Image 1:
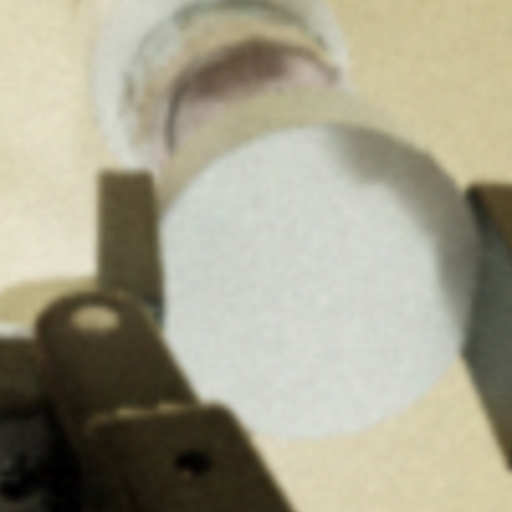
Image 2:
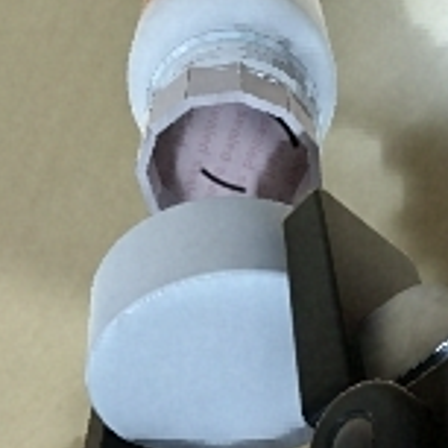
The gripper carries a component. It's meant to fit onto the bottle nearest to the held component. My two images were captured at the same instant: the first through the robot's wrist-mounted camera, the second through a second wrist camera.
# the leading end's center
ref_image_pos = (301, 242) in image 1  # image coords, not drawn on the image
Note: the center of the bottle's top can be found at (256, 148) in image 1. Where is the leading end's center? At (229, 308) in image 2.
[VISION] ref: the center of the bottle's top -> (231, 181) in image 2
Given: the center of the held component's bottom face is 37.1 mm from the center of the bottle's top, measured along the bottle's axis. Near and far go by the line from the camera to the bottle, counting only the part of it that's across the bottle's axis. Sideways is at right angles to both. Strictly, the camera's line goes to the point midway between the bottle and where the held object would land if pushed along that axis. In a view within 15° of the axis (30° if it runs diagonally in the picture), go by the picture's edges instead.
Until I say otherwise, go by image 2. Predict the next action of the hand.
Swing the component's back end 5.2 degrees left, pivoting on its leading end. Then slide it straight on.
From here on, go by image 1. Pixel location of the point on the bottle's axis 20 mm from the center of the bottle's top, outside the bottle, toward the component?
(278, 194)
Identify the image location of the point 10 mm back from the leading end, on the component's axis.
(310, 270)
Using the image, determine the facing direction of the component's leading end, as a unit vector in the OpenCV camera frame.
[0.06, -0.22, 0.97]
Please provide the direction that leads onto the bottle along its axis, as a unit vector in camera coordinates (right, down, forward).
[-0.01, -0.27, 0.96]
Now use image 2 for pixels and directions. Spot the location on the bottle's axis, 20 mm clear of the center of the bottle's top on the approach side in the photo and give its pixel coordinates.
(231, 243)
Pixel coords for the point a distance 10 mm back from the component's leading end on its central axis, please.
(235, 351)
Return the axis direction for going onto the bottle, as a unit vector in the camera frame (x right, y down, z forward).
[-0.07, -0.75, 0.66]
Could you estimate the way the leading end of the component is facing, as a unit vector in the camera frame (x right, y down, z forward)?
[-0.17, -0.73, 0.66]
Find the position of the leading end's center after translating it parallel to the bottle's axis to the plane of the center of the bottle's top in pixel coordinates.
(230, 181)
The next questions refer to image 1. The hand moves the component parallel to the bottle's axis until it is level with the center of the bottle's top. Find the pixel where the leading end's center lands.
(257, 149)
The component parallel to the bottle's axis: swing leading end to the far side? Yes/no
no
